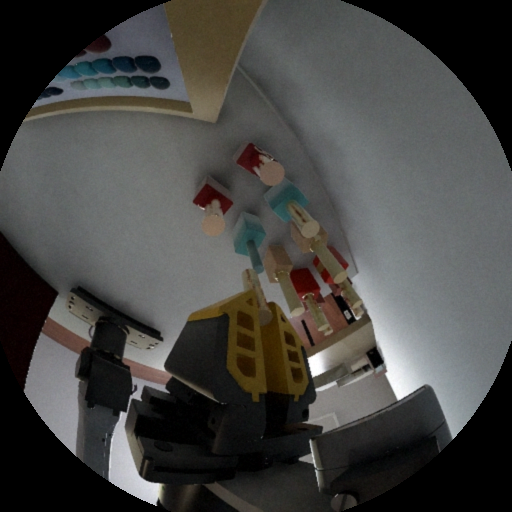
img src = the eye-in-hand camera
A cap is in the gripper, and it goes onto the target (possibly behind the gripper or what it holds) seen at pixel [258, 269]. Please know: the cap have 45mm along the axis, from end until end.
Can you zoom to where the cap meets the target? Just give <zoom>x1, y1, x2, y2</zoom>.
<zoom>200, 230, 300, 330</zoom>
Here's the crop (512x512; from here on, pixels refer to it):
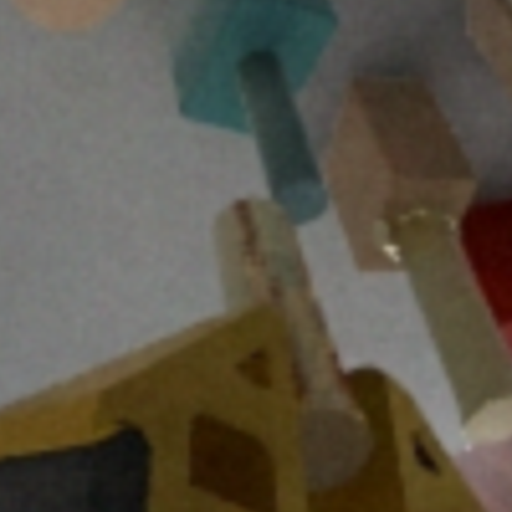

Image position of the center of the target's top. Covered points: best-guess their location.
[302, 203]

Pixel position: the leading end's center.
[251, 231]

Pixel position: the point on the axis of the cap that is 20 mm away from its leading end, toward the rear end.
[274, 316]

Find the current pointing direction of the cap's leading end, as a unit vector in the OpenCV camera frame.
[-0.18, -0.49, 0.85]

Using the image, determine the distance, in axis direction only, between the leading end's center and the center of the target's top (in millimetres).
5.6

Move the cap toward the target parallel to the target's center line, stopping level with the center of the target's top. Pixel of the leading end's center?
[245, 207]

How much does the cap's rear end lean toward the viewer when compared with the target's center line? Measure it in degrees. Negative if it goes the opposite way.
8

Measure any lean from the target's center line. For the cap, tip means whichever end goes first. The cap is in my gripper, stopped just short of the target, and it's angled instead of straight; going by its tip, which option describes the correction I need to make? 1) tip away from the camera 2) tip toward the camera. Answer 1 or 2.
2

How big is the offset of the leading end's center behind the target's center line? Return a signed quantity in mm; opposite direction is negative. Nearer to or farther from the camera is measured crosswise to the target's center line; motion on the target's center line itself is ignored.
-2.6
